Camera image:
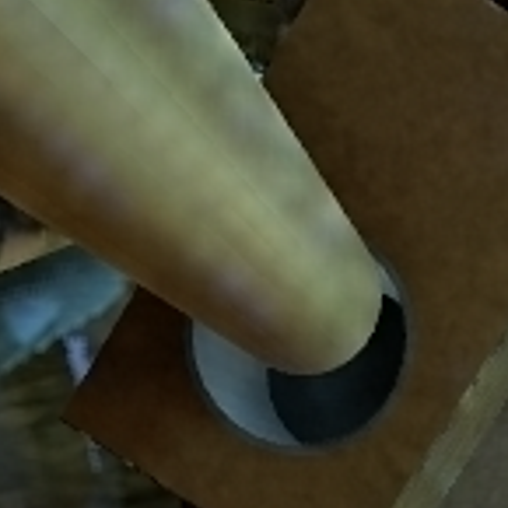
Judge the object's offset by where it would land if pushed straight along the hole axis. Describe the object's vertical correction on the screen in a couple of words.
Move it down

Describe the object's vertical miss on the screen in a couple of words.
Too far up

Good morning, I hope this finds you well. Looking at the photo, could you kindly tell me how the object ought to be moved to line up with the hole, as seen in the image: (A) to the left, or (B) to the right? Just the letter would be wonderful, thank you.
A
